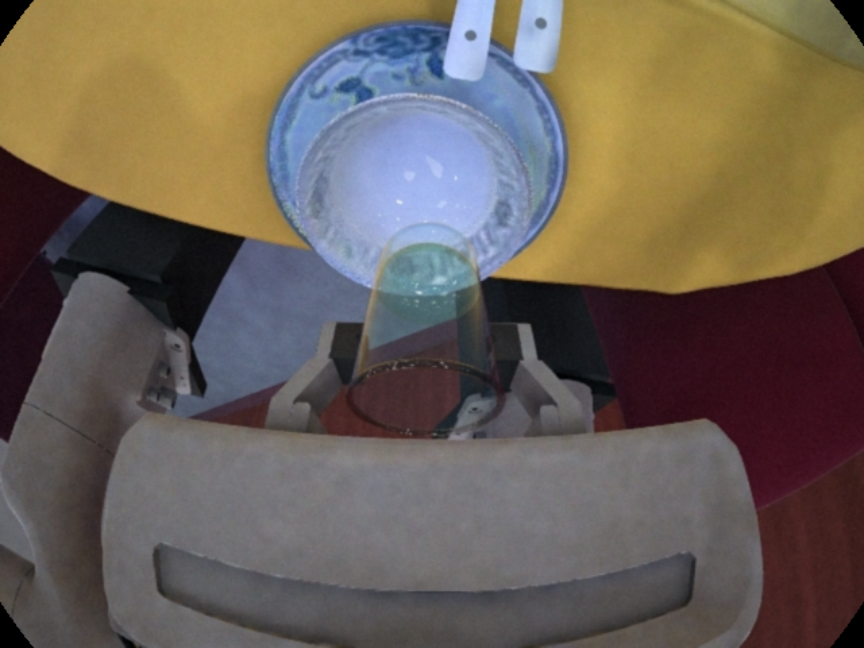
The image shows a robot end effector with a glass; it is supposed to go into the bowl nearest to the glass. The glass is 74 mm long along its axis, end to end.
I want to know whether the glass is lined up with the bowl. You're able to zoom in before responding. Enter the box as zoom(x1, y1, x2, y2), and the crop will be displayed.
zoom(110, 0, 600, 490)
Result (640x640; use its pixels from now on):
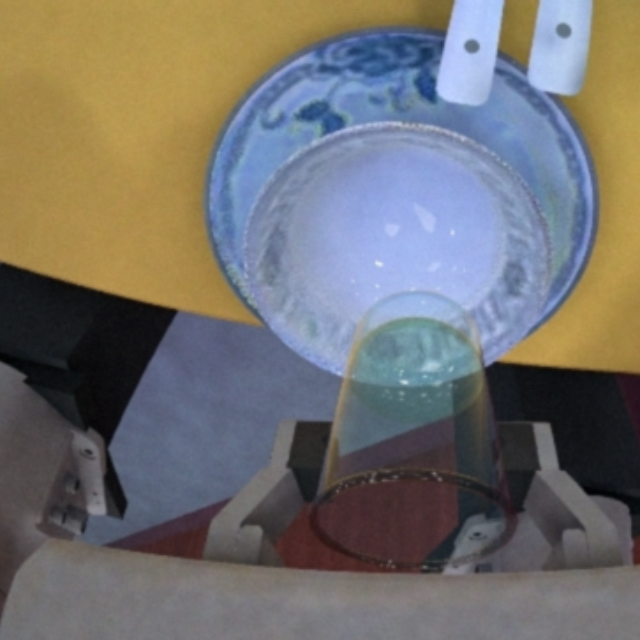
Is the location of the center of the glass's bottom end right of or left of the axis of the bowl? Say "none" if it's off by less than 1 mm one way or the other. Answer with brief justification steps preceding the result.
Leading end at (417, 335), bowl at (396, 278)
Gap along the axis ≈ 18.8 mm
Pushed straight in, it lands at (417, 303)
Its miss has a component of 22.5 px right
Scale that way ≈ 2.74 px/mm
Offset = 22.5 / 2.74 = 8.2 mm
Answer: right
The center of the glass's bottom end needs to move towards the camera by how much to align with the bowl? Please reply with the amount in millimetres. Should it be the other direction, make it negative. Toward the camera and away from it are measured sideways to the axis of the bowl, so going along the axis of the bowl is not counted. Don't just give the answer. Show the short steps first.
Leading end at (417, 335), bowl at (396, 278)
Gap along the axis ≈ 18.8 mm
Pushed straight in, it lands at (417, 303)
Its miss has a component of 24.5 px away from the camera
Scale that way ≈ 2.23 px/mm
Offset = 24.5 / 2.23 = 11.0 mm
Answer: 11.0
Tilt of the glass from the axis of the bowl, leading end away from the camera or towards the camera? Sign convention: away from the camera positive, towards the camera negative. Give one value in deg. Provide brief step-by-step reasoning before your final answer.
If it were straight, the glass would be seen about 40° from end-on
It's seen about 40° from end-on
Its back end leans 40 - 40 = 0°
Answer: 0
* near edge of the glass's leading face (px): (420, 287)
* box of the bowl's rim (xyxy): [248, 130, 547, 383]
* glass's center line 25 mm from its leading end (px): (415, 388)
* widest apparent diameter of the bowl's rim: 299 px
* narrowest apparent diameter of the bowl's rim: 252 px
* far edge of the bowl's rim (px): (393, 384)
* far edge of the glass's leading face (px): (414, 377)
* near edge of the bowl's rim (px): (401, 129)
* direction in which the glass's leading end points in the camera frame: [0.01, -0.77, 0.64]
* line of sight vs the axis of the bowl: 33 degrees
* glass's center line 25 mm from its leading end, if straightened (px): (416, 388)
